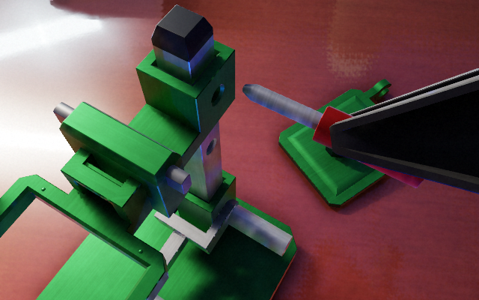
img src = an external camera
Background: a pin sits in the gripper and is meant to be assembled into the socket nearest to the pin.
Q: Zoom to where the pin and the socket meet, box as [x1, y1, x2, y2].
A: [170, 10, 340, 180]
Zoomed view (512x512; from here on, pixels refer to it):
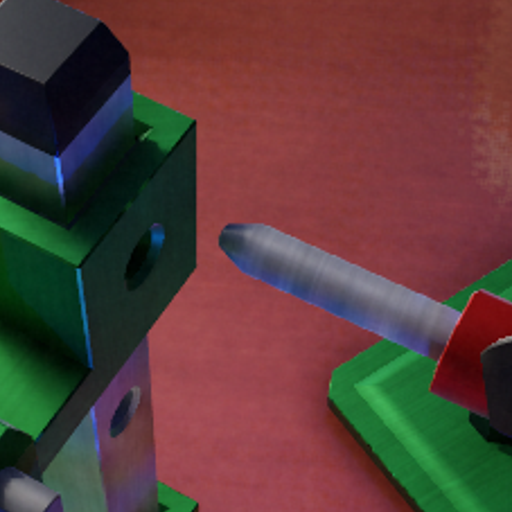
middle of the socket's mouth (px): [142, 256]
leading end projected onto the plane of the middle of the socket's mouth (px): [169, 208]
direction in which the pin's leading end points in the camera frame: [-0.88, -0.43, 0.22]
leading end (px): [222, 234]
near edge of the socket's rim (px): [132, 252]
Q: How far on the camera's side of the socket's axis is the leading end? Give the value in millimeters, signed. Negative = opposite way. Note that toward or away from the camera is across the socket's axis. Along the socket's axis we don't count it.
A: -1.1
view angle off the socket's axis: 70°
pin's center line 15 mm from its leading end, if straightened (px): [337, 290]
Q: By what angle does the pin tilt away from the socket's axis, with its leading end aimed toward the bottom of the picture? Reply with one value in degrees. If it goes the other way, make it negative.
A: 2
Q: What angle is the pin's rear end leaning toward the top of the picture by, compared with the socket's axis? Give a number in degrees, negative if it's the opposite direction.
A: 2
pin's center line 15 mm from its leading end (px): [339, 287]
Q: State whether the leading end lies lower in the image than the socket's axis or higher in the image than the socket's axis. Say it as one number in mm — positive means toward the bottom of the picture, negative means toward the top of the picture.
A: -6.4
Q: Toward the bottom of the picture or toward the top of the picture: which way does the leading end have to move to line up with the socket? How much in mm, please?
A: 6.4 mm down
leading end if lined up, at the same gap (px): [195, 283]
